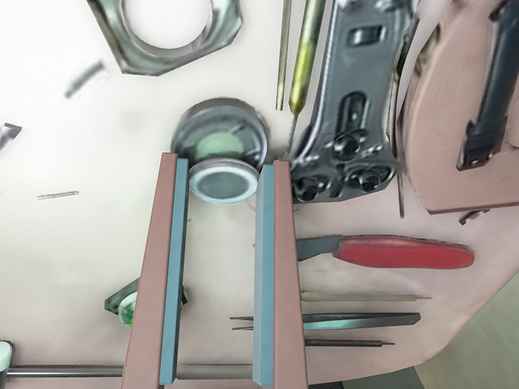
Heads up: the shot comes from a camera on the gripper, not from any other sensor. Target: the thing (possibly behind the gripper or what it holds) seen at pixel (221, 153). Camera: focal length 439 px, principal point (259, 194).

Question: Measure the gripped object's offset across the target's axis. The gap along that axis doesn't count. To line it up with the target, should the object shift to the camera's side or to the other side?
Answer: the camera's side
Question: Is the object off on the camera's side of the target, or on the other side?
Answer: the other side
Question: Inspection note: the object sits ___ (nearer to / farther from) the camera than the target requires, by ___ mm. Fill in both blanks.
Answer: Farther from, 6.5 mm
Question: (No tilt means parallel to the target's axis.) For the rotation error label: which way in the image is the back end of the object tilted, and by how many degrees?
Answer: Left, 13°
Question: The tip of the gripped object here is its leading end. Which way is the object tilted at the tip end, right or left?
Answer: Right
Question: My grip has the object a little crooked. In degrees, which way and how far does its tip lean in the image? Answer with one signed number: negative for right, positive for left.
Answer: -13°
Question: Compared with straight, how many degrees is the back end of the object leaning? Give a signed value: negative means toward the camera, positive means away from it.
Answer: +14°
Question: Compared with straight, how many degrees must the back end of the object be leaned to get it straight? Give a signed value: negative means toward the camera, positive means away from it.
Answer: -14°
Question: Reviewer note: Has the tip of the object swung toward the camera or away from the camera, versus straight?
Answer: The tip has swung 14° toward the camera.
